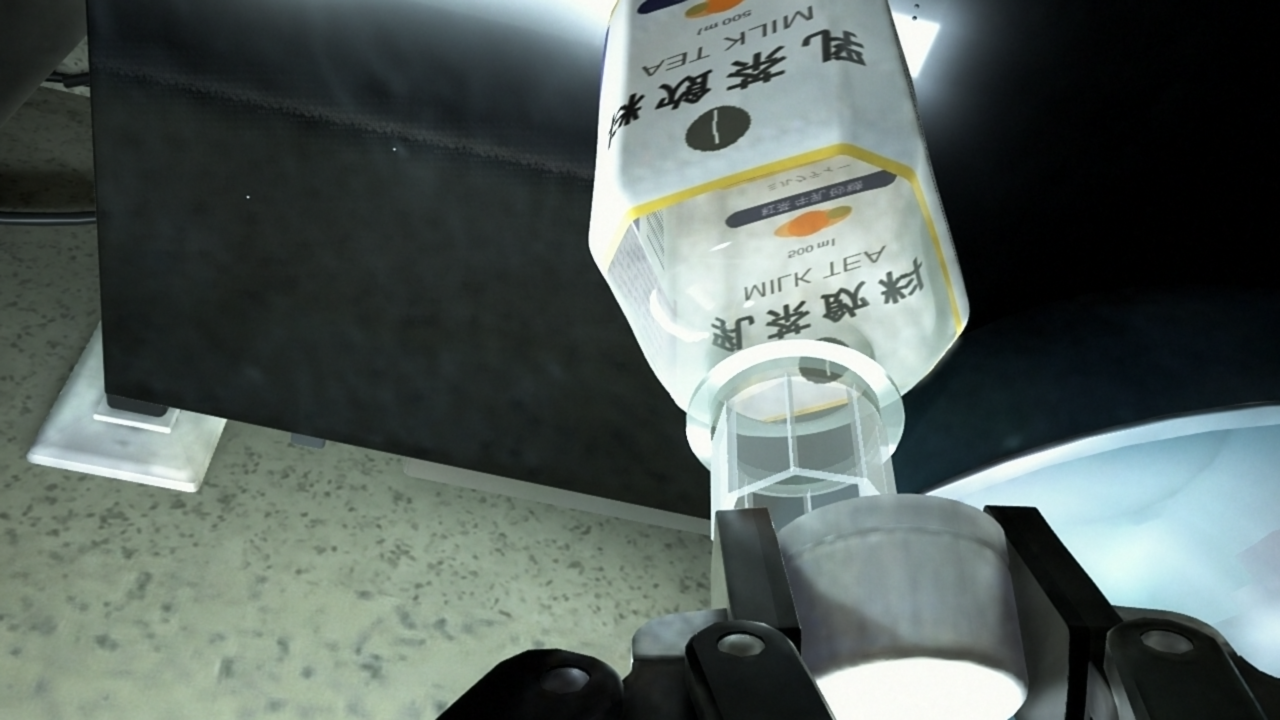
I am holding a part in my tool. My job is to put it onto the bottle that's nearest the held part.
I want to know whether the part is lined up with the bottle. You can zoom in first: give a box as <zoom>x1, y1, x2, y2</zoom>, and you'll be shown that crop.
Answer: <zoom>600, 110, 1210, 720</zoom>
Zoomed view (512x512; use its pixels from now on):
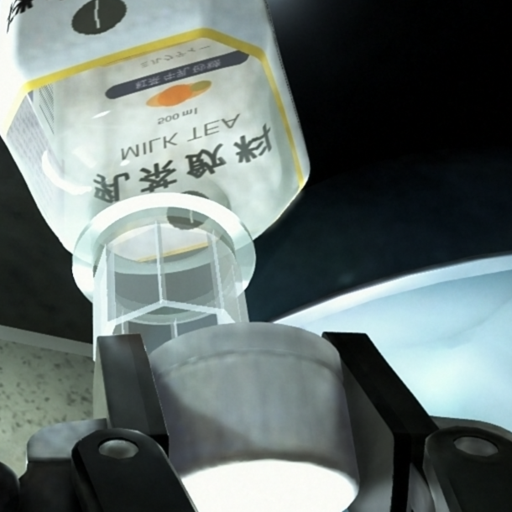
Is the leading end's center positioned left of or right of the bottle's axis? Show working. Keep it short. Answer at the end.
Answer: Leading end at [238, 368], bottle at [172, 352]
Gap along the axis ≈ 6.4 mm
Pushed straight on, it lands at [233, 337]
Its miss has a component of 62.8 px right
Scale that way ≈ 6.06 px/mm
Offset = 62.8 / 6.06 = 10.4 mm
Answer: Right
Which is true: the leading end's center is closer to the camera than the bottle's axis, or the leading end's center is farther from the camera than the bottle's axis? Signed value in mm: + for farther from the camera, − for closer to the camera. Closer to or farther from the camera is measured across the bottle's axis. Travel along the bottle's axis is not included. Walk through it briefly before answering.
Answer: Leading end at [238, 368], bottle at [172, 352]
Gap along the axis ≈ 6.4 mm
Pushed straight on, it lands at [233, 337]
Its miss has a component of 9.8 px closer to the camera
Scale that way ≈ 3.83 px/mm
Offset = 9.8 / 3.83 = 2.6 mm
Answer: -2.6
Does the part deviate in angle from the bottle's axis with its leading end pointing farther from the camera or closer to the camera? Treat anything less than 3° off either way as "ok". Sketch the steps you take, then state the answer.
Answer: If it were straight, the part would be seen about 52° from end-on
It's seen about 64° from end-on
Its back end leans 64 - 52 = 12° farther from the camera, so its leading end points closer to the camera
Answer: Closer
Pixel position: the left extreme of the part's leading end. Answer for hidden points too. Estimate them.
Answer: [138, 376]
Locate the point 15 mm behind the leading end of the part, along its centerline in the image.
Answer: [249, 457]
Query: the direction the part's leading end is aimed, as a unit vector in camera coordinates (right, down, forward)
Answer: [0.01, -0.82, 0.58]
